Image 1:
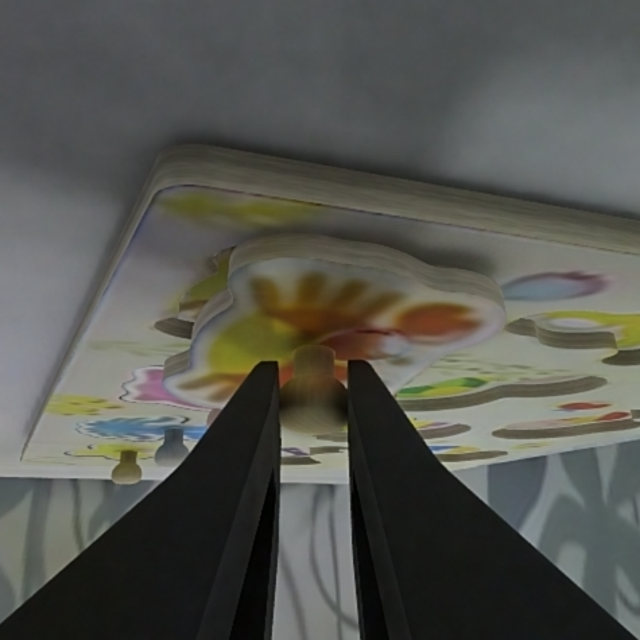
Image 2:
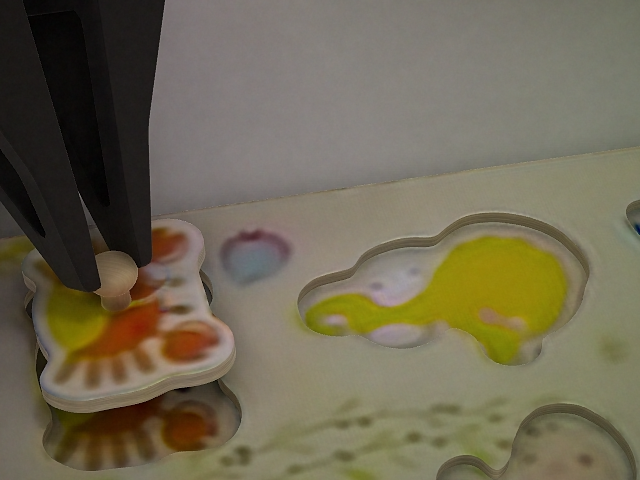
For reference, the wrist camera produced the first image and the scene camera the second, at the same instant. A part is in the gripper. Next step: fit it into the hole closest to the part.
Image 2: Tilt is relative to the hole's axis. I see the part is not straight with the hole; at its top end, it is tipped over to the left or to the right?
It is tipped to the left.

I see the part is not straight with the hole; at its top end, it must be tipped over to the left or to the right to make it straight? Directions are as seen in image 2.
It must be tipped to the right.

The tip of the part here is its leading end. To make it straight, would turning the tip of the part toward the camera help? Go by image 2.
No

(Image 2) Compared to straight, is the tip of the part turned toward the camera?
Yes

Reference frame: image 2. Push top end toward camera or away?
toward

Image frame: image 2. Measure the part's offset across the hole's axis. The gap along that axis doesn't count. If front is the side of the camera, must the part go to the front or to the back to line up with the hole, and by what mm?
To the front, 7 mm.

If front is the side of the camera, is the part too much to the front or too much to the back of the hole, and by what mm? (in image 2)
Too much to the back, 7 mm.
